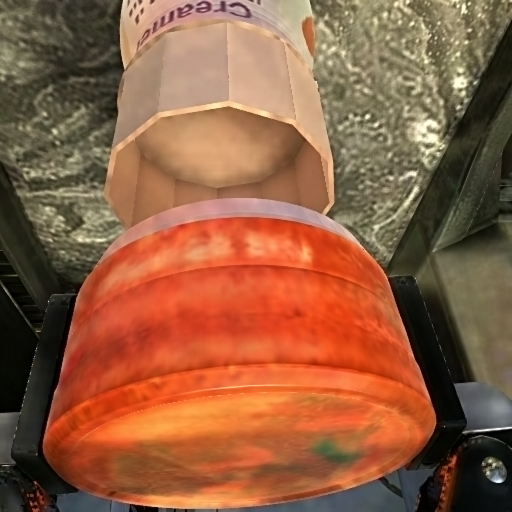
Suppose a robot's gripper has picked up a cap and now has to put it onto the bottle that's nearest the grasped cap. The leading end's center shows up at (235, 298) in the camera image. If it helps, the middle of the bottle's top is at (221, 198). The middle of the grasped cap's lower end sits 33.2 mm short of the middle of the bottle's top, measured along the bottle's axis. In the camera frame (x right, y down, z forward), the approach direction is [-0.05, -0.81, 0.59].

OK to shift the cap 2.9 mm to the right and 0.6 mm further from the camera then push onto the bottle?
No. That move goes the wrong way. Tilt the cap's back end 4° further from the camera, pivoting on its leading end. Move the cap 2.9 mm to the left and 0.6 mm further from the camera. Then push it straight on.
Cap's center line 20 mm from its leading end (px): (239, 375)
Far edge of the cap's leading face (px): (235, 362)
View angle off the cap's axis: 55°
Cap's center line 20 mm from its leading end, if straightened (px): (237, 377)
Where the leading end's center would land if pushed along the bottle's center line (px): (232, 196)
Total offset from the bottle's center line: 2.9 mm
